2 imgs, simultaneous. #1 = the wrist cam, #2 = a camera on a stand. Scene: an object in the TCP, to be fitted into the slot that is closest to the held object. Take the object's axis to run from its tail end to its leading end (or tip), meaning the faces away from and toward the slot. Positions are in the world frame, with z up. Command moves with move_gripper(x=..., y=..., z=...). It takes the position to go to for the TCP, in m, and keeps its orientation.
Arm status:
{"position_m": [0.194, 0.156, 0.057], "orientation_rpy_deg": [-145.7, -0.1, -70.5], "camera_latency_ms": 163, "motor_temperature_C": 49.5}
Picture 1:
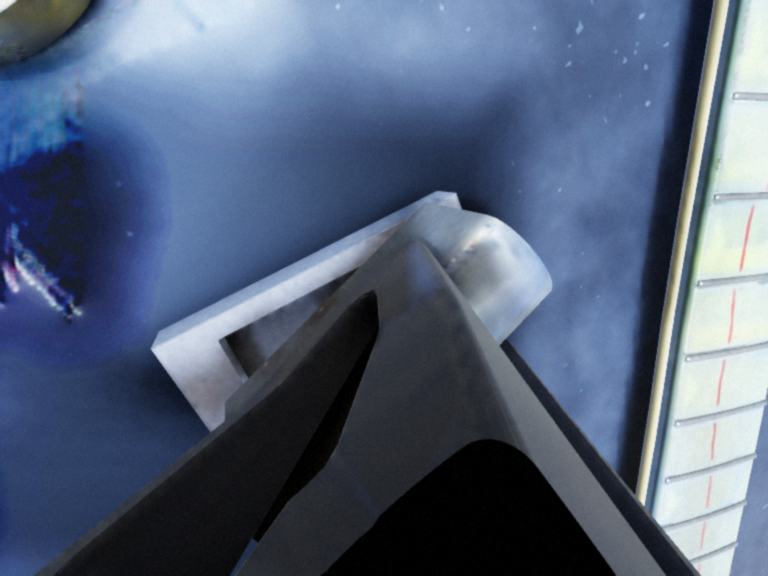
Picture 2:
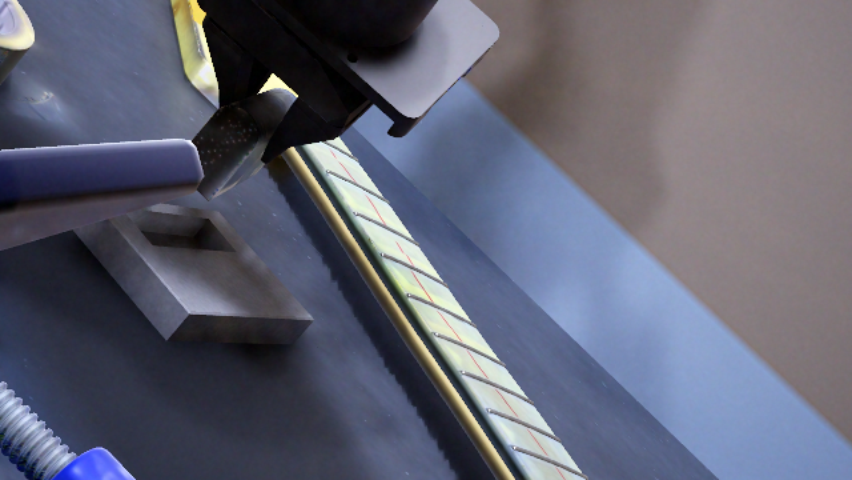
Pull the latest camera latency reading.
163 ms
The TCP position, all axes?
[0.194, 0.156, 0.057]
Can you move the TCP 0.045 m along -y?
move_gripper(x=0.194, y=0.111, z=0.057)
